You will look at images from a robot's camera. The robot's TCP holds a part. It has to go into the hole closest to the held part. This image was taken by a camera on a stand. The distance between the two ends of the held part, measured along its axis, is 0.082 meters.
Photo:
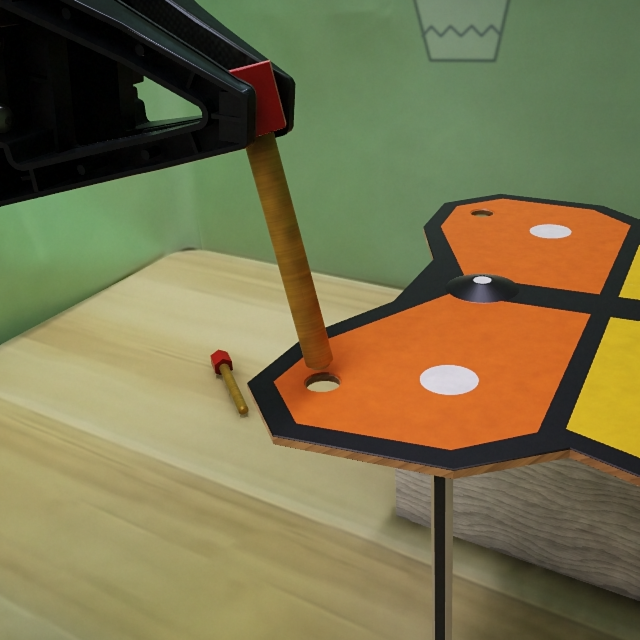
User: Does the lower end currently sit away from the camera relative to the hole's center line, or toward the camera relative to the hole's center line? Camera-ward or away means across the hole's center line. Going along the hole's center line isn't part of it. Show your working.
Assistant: Lower end at [320, 366], hole at [322, 381]
Gap along the axis ≈ 3.8 mm
Pushed straight in, it lands at [321, 377]
Its miss has a component of 4.2 px away from the camera
Scale that way ≈ 1.81 px/mm
Offset = 4.2 / 1.81 = 2.3 mm
Answer: Away
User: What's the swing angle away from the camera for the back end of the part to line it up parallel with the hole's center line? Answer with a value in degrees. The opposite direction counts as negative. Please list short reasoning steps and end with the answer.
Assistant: If it were straight, the part would be seen about 60° from end-on
It's seen about 67° from end-on
Its back end leans 67 - 60 = 7° away from the camera, so its lower end points toward the camera
Answer: -7
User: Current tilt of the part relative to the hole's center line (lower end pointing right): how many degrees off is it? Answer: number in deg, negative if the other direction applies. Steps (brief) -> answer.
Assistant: Lower end at [320, 366]
50 mm back along its center line: [274, 194]
If it were straight, that would be at [308, 193]
The difference has a component of 34.7 px left
At about 3.92 px/mm, that's 34.7 / 3.92 = 8.9 mm
Its back end leans asin(8.9 / 50) = 10° that way, so its lower end points right
Answer: 10
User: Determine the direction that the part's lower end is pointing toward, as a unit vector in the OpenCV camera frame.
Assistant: [0.24, 0.91, 0.34]
